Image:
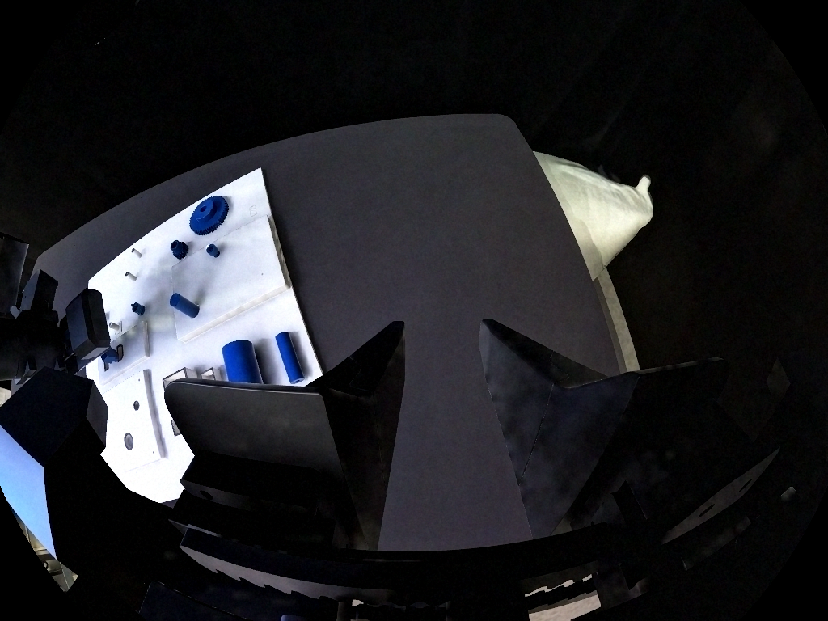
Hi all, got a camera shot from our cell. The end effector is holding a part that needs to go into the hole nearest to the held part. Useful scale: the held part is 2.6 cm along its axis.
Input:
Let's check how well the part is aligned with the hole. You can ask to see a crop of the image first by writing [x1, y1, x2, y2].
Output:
[80, 310, 180, 410]
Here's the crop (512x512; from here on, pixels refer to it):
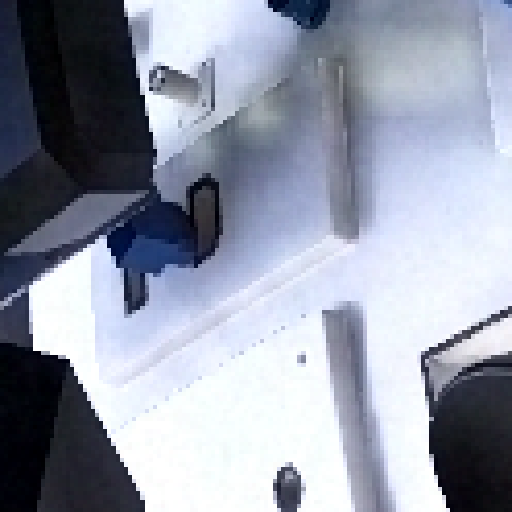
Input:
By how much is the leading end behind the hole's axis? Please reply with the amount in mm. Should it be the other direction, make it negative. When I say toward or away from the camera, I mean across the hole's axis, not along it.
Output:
2.3
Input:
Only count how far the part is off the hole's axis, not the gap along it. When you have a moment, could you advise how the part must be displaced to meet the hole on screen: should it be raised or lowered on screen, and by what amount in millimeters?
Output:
Raised, 5.7 mm
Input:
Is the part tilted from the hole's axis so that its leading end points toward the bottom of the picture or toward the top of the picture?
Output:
up
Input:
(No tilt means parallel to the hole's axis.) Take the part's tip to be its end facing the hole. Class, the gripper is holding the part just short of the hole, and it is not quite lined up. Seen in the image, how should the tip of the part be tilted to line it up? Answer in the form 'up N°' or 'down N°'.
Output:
down 6°
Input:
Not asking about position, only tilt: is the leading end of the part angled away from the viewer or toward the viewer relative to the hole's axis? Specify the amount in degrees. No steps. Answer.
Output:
away, 4°
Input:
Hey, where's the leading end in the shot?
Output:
(183, 233)
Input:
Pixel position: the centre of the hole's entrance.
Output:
(204, 218)
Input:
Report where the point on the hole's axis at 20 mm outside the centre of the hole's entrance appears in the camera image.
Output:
(150, 198)
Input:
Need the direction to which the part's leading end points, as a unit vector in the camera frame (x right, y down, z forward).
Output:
[-0.06, 0.24, 0.97]
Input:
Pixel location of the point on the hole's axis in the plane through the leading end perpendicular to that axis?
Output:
(192, 214)
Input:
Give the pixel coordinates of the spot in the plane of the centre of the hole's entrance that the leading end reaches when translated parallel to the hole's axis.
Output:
(195, 237)
